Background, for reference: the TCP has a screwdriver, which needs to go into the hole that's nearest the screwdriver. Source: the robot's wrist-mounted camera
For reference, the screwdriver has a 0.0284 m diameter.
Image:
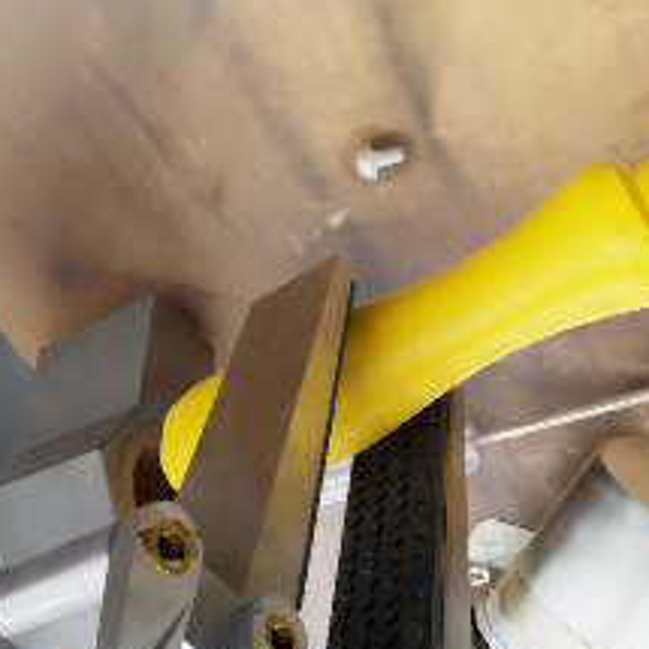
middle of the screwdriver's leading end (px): [183, 467]
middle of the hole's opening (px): [175, 506]
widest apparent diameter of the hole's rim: 138 px
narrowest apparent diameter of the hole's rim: 72 px
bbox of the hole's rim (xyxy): [133, 441, 213, 574]
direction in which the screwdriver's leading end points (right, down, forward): [-0.69, 0.44, 0.58]
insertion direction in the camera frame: [-0.80, 0.33, 0.50]
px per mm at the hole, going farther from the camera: 2.2
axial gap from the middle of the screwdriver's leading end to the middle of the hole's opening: 0.0103 m
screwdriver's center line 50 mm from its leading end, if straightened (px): [392, 395]
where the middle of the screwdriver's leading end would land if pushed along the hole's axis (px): [147, 480]

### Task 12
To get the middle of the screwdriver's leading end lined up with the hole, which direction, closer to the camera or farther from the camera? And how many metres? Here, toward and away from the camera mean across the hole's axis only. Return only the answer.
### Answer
farther, 0.0082 m

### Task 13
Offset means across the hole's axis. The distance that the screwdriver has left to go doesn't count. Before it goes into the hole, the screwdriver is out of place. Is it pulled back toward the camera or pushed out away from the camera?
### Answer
Pulled back

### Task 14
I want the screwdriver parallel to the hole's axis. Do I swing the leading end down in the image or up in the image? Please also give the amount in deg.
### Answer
up, 7°

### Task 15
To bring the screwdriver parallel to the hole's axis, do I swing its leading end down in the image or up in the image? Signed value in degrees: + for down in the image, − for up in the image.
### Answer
-7

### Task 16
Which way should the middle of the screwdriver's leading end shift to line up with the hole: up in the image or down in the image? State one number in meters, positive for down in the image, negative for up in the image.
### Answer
0.0078

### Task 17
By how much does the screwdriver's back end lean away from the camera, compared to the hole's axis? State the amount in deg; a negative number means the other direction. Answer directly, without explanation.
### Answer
-7

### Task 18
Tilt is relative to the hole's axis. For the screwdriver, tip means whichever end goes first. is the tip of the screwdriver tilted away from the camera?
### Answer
yes
